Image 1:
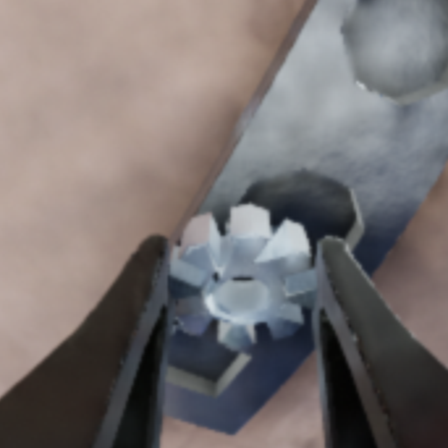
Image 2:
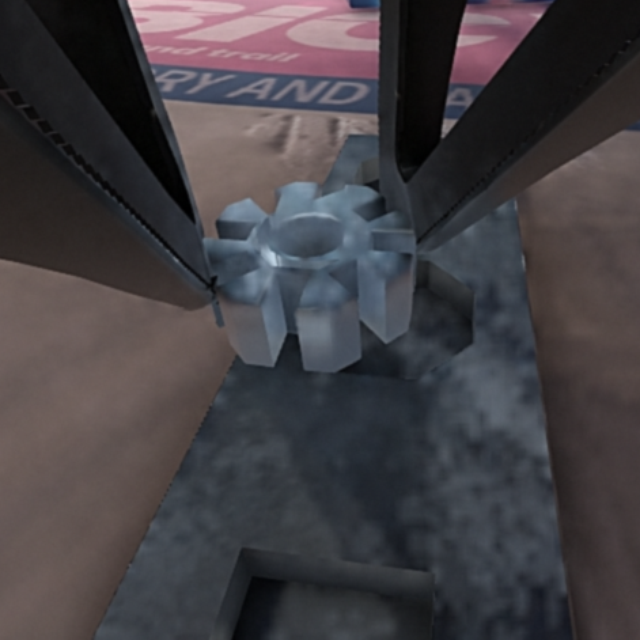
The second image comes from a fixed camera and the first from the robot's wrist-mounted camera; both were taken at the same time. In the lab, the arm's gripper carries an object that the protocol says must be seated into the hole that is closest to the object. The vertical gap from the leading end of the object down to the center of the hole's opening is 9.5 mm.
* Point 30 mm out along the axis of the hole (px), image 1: (315, 305)
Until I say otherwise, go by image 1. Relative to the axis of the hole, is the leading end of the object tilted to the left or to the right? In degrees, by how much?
1° right
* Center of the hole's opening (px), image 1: (296, 230)
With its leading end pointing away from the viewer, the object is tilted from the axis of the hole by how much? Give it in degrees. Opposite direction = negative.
-3
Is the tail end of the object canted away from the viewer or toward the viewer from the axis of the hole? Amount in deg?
3° away
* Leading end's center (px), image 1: (242, 263)
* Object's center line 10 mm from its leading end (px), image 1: (243, 290)
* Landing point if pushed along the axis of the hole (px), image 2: (322, 339)
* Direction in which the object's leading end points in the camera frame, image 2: [0.00, 0.80, 0.60]
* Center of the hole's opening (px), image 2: (387, 309)
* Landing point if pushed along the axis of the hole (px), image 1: (241, 242)
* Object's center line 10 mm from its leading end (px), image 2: (310, 245)
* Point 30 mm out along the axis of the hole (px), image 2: (383, 156)
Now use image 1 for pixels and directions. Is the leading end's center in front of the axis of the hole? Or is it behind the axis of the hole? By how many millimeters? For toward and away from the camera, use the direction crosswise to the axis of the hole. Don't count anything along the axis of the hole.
1 mm behind
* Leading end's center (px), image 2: (316, 295)
